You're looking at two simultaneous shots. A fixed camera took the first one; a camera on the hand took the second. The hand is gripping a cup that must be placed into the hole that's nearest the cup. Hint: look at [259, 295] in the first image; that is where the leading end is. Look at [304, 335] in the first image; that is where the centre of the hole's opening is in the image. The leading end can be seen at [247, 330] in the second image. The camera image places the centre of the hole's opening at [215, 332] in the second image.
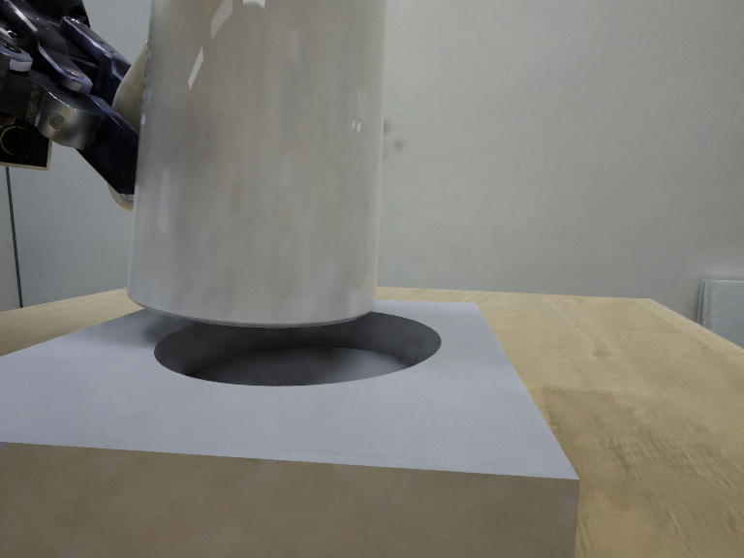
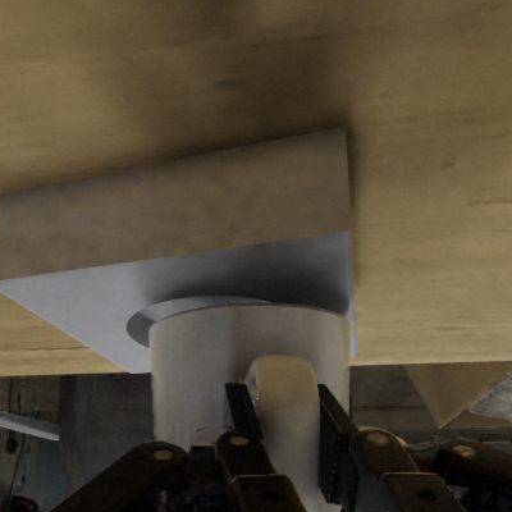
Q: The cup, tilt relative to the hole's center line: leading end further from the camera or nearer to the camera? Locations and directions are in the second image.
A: Nearer

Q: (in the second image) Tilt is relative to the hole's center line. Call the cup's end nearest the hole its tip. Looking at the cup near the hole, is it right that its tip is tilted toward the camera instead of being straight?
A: Yes

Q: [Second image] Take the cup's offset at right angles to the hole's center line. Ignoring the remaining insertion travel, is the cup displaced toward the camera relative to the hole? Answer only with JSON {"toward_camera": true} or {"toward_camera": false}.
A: {"toward_camera": true}

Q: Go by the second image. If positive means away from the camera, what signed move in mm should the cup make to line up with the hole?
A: +26.0 mm
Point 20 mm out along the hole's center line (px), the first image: [302, 272]
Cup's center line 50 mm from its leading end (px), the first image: [267, 153]
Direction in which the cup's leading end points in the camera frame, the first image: [-0.10, 0.98, 0.16]
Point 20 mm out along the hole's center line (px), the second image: [215, 372]
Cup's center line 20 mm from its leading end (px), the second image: [248, 377]
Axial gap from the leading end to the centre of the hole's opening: 8.8 mm
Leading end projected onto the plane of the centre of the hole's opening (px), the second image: [247, 311]
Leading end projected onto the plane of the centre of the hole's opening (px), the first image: [259, 319]

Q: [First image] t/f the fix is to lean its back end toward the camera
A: false

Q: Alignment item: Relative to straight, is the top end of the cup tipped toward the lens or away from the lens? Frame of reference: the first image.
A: The top end is tipped 2° toward the lens.
